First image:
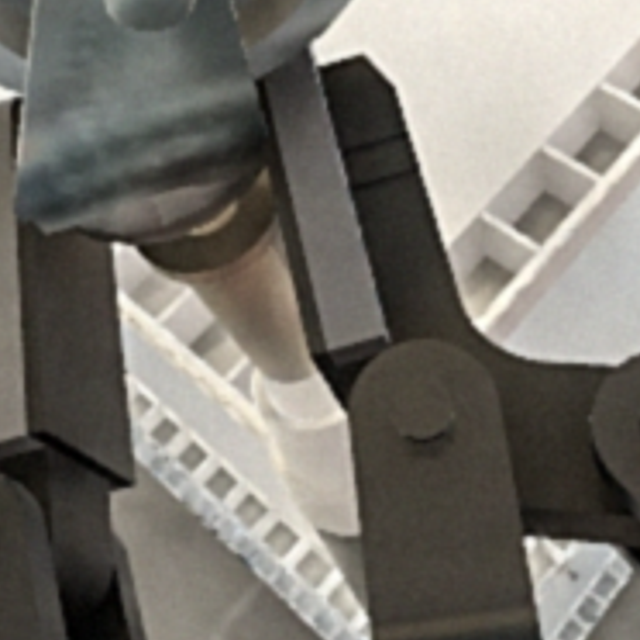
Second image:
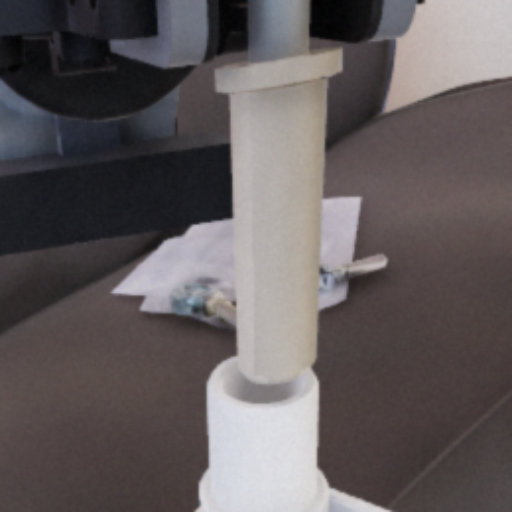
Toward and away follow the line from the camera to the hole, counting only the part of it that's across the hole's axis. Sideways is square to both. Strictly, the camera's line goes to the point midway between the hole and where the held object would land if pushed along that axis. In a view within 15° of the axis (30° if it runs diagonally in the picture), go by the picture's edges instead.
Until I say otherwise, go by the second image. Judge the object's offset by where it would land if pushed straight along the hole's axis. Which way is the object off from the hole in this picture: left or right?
right
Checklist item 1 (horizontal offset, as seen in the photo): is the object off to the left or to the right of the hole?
Right
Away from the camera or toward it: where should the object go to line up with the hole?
Away from it
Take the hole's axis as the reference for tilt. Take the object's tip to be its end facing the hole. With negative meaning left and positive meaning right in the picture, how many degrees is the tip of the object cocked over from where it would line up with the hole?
2°
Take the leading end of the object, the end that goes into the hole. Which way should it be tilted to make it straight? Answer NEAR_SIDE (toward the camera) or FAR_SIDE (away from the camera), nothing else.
FAR_SIDE
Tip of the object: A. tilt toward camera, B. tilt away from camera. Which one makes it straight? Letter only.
B
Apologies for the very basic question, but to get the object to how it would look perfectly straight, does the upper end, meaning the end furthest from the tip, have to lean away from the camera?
No
